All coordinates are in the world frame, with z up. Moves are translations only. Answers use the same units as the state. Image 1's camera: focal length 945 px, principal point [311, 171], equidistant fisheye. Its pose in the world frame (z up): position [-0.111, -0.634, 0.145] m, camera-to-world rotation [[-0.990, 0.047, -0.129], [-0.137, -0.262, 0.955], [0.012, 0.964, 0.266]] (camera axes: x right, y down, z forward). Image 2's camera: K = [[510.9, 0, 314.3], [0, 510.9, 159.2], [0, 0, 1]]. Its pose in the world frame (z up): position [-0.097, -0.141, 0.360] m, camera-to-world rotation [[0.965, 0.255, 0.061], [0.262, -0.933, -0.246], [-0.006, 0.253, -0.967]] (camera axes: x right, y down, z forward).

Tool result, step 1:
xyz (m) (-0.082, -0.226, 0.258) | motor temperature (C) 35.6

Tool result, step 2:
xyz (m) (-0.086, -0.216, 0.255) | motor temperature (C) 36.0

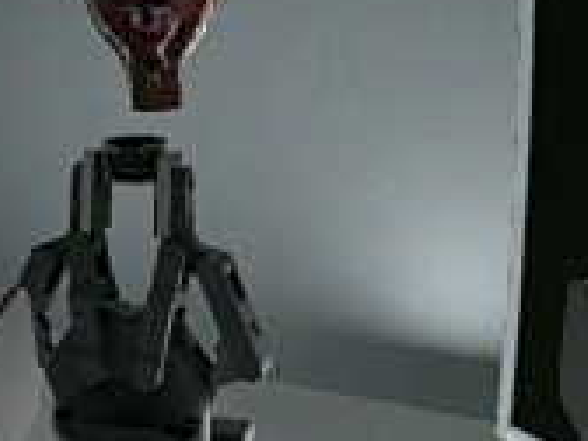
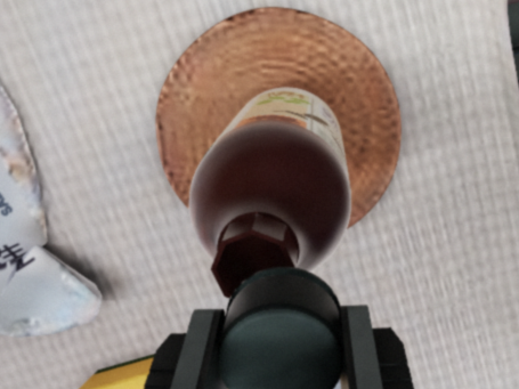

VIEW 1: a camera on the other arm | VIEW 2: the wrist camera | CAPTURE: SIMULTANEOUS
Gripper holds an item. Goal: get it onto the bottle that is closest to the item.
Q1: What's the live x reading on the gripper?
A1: -0.086 m
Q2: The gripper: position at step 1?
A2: (-0.082, -0.226, 0.258)
